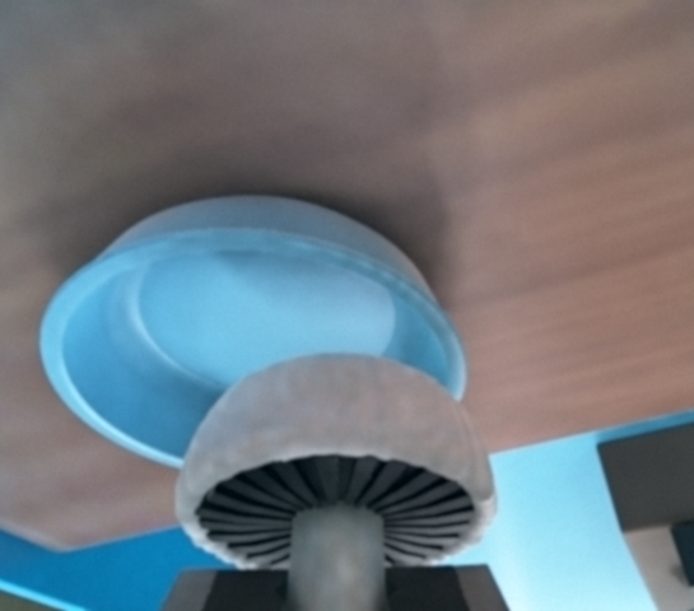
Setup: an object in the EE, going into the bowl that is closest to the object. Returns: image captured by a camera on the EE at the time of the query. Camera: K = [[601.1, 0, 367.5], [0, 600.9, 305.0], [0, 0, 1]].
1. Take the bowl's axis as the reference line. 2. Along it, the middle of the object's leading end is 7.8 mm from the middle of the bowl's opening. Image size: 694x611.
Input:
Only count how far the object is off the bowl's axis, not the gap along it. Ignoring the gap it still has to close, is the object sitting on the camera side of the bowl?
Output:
Yes

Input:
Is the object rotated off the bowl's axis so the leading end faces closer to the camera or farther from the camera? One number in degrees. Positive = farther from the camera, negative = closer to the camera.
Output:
1

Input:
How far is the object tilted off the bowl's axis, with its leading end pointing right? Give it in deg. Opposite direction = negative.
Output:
0

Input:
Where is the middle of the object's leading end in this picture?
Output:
(339, 413)

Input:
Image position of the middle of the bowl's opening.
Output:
(260, 389)

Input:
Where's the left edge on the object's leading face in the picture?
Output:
(228, 407)

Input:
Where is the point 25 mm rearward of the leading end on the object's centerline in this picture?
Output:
(337, 571)

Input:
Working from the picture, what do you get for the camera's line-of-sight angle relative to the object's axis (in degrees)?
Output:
57 deg

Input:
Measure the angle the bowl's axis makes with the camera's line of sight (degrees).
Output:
56 deg

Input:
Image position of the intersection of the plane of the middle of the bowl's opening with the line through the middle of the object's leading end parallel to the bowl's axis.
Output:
(340, 374)
